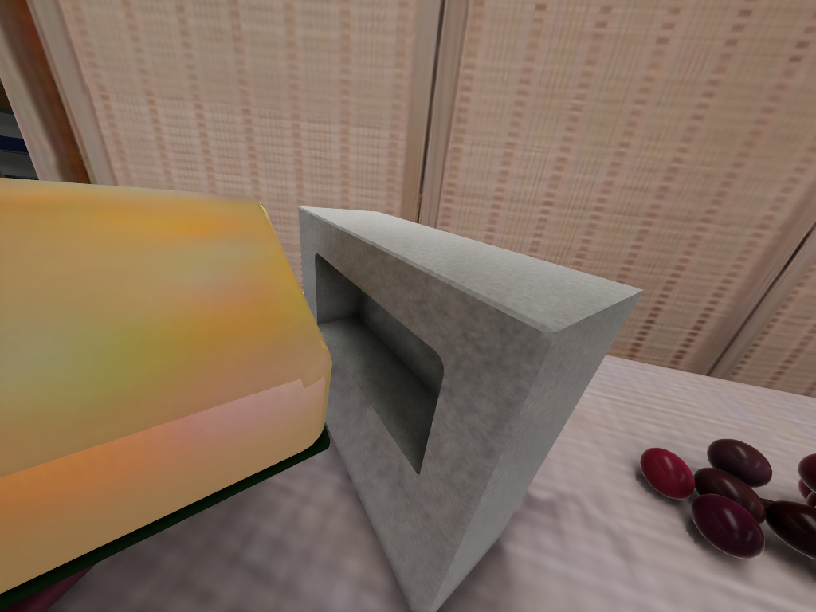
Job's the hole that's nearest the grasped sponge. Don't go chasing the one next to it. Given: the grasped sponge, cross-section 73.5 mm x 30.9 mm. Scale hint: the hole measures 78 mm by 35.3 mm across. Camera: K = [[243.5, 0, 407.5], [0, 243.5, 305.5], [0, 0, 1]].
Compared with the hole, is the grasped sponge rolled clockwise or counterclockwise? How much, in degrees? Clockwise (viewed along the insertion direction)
clockwise, 15.6°
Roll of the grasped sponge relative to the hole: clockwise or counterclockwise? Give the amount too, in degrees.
clockwise, 15.6°
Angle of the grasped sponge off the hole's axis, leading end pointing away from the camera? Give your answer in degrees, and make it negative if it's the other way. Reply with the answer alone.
-0.8
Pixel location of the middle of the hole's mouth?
[353, 335]
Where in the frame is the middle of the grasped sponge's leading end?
[290, 300]
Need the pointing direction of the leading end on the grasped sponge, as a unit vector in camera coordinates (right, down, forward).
[0.81, -0.16, 0.56]
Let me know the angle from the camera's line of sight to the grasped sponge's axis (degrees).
81.2°
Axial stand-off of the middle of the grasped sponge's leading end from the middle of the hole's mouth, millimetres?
17 mm
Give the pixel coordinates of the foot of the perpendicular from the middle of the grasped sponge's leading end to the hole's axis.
[299, 348]
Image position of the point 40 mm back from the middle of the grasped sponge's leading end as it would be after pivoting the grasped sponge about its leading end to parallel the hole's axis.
[60, 331]
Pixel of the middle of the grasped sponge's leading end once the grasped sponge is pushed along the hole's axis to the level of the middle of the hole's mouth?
[346, 293]
